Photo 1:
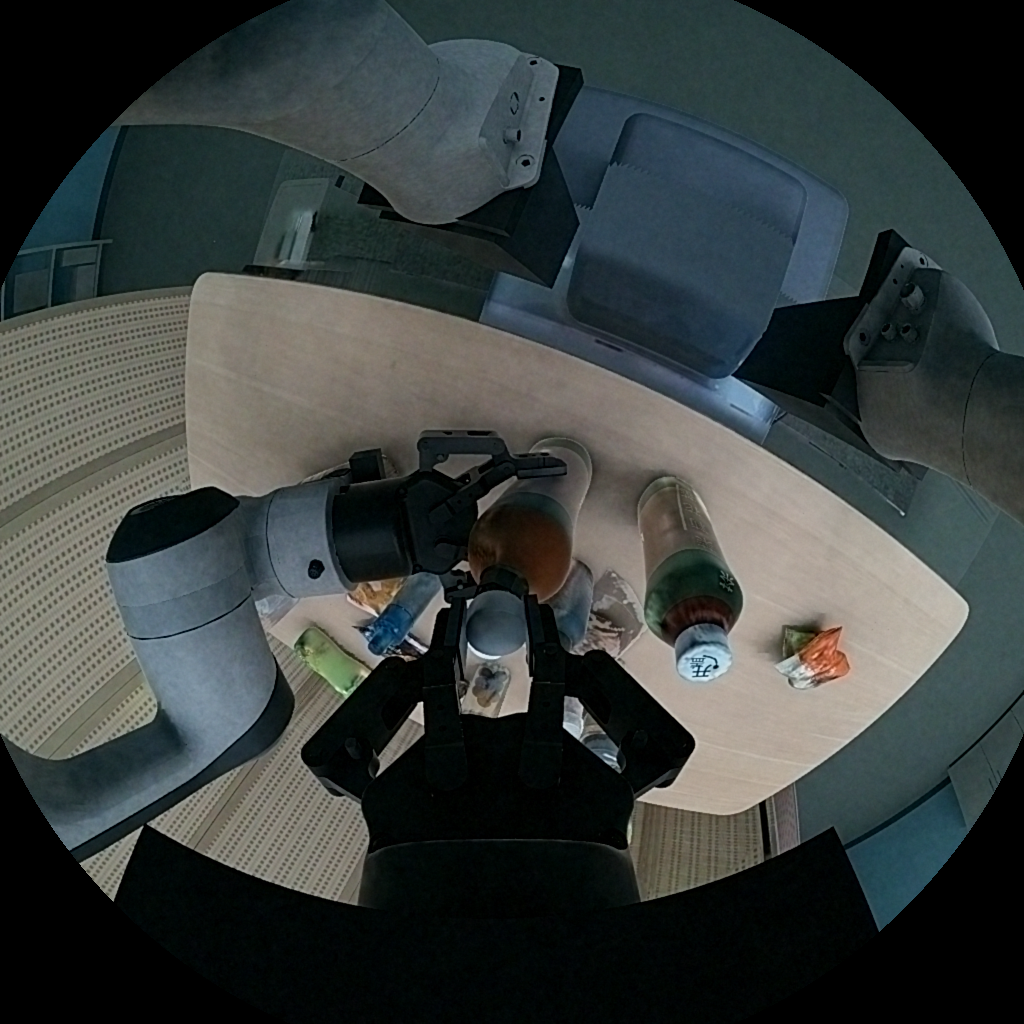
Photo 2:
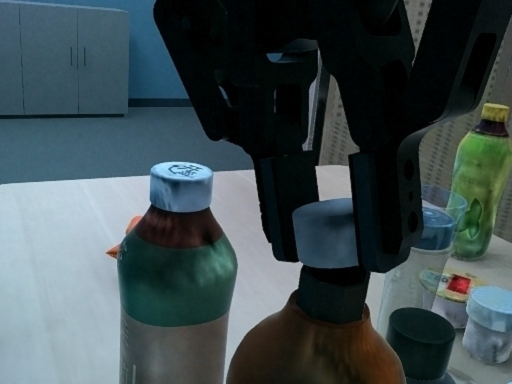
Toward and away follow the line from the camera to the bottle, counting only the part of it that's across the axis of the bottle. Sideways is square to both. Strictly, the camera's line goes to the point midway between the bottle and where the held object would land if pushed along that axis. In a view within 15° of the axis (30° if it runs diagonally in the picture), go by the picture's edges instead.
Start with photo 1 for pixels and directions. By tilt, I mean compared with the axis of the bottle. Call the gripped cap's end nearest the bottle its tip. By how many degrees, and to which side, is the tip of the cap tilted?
15° to the left

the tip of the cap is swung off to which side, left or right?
left

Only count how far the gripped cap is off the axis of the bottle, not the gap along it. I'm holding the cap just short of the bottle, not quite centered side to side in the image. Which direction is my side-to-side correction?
Leftward.

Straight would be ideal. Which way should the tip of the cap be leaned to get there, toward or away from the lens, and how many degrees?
Toward the lens, 8°

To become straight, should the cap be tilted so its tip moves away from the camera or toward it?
It should be tilted so its tip moves toward the camera.

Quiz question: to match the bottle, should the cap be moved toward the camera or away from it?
Toward it
